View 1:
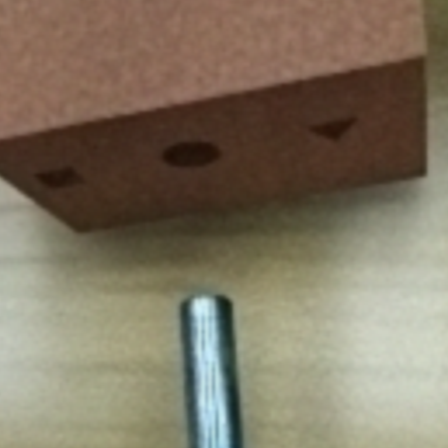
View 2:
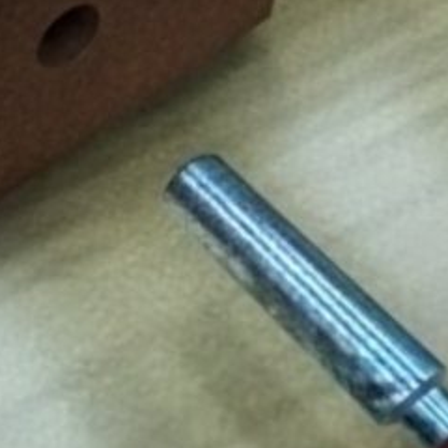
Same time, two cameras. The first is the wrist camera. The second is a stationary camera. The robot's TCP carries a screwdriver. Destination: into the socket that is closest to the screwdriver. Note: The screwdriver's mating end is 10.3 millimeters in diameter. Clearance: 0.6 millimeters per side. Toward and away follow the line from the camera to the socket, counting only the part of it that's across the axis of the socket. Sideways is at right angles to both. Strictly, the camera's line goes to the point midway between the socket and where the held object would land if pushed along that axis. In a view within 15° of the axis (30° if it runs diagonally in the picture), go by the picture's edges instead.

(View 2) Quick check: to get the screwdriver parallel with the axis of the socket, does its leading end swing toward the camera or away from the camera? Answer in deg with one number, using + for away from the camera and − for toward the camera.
-4
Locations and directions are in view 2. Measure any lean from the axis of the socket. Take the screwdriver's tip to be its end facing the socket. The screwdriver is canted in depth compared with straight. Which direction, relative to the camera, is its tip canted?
Away from the camera
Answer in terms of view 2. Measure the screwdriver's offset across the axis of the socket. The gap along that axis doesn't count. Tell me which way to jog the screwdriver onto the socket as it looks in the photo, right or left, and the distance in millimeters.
Right, 2 millimeters
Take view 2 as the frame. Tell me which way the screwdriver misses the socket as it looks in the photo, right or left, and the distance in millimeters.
Left, 2 millimeters
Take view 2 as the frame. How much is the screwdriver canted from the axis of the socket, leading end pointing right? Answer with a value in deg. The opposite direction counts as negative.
-3
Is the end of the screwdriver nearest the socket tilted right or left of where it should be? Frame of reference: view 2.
left
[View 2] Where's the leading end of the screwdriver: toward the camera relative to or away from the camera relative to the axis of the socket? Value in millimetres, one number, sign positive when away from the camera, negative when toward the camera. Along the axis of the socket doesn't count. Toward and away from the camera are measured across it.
3
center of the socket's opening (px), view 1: (191, 155)
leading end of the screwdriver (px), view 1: (205, 303)
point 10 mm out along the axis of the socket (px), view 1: (195, 205)
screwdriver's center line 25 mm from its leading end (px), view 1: (214, 431)
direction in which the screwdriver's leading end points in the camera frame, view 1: [-0.08, -0.98, 0.19]
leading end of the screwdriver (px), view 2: (189, 181)
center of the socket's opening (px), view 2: (68, 37)
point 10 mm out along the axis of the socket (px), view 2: (110, 81)
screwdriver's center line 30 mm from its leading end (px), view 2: (350, 336)
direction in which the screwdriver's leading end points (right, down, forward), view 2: [-0.57, -0.68, 0.47]
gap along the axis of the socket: 28 mm
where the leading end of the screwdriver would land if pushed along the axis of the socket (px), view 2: (67, 51)
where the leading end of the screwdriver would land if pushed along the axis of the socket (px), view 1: (194, 161)
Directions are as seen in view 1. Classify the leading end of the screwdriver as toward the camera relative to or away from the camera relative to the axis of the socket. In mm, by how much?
away, 3 mm
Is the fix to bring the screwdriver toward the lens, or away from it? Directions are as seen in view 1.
Toward the lens, 3 mm.
